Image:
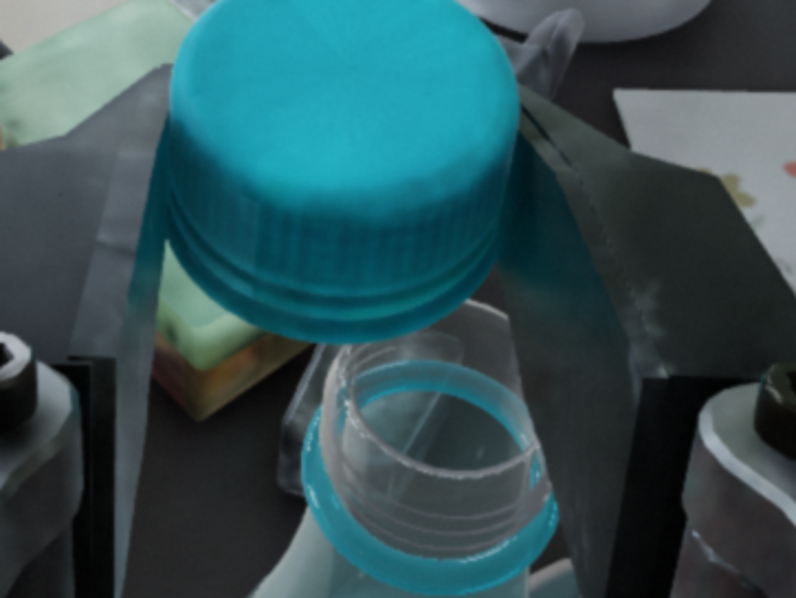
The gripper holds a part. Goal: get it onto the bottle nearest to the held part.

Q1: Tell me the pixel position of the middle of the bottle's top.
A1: [450, 384]
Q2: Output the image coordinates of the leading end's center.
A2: [332, 199]
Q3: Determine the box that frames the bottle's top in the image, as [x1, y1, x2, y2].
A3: [337, 295, 563, 485]
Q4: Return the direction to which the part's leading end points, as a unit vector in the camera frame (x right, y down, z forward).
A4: [-0.06, 0.71, 0.70]
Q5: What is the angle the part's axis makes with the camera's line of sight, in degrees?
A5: 39°
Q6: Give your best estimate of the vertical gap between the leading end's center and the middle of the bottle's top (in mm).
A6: 25.5 mm
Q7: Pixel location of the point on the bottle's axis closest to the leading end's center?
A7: [487, 216]
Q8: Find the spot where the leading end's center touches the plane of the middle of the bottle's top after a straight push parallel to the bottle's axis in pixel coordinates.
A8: [313, 369]
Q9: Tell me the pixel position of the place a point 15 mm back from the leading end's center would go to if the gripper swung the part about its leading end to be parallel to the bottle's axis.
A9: [346, 77]
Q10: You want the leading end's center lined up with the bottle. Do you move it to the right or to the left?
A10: Right
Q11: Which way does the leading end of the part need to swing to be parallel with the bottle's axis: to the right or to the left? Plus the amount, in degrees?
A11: Right, 1°
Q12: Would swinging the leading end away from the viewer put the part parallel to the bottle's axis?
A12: No
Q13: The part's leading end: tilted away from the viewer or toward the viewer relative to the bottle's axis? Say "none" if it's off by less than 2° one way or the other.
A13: Away
